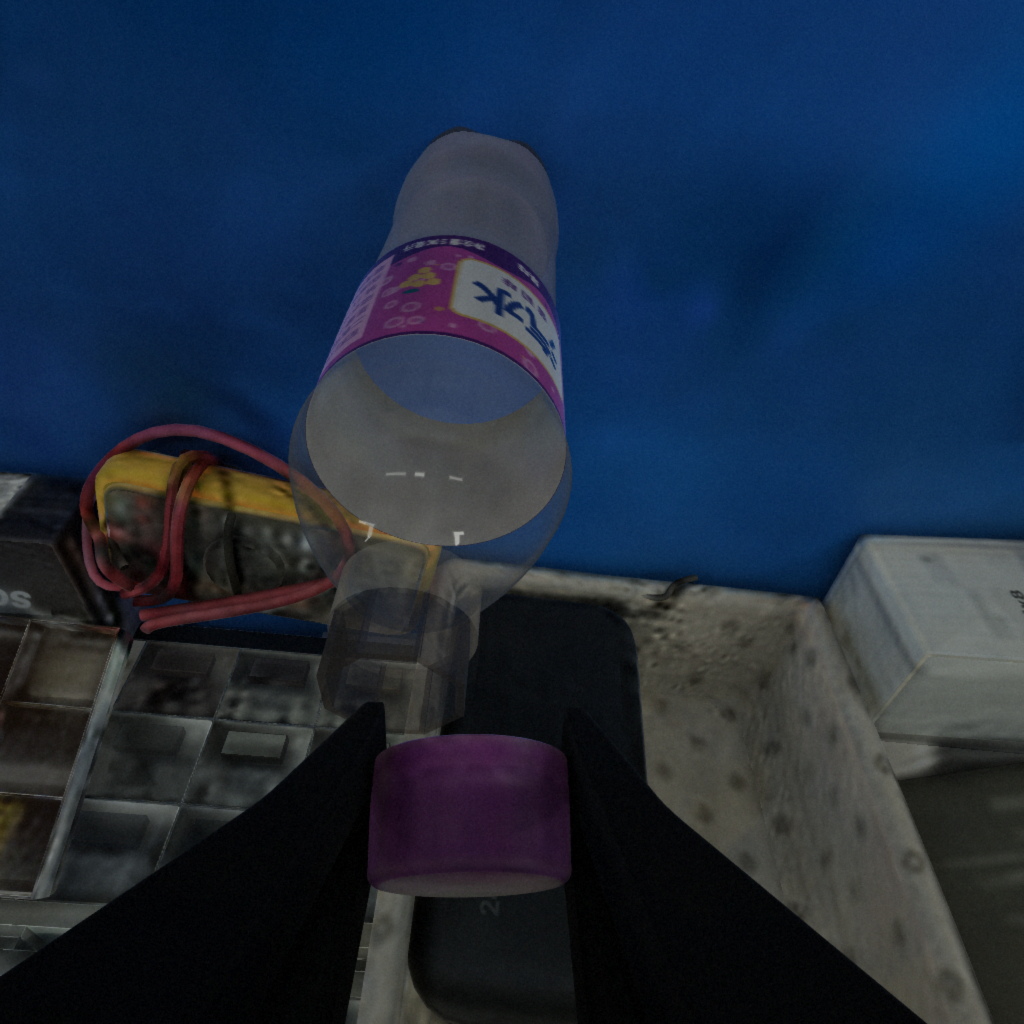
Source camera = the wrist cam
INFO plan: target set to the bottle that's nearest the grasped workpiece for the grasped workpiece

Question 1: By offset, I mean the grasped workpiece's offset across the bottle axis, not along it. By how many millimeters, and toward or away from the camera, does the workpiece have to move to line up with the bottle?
3 mm toward the camera.
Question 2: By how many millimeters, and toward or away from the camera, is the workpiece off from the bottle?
3 mm away from the camera.
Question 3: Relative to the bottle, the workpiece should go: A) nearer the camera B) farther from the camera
A
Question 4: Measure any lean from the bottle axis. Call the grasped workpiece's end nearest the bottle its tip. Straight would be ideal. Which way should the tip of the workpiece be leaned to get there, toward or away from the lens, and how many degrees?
Away from the lens, 11°
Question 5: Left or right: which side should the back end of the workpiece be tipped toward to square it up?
Left
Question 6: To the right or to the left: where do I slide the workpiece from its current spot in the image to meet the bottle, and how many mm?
To the left, 14 mm
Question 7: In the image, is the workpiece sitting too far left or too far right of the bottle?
Right
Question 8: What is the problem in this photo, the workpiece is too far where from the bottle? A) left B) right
B
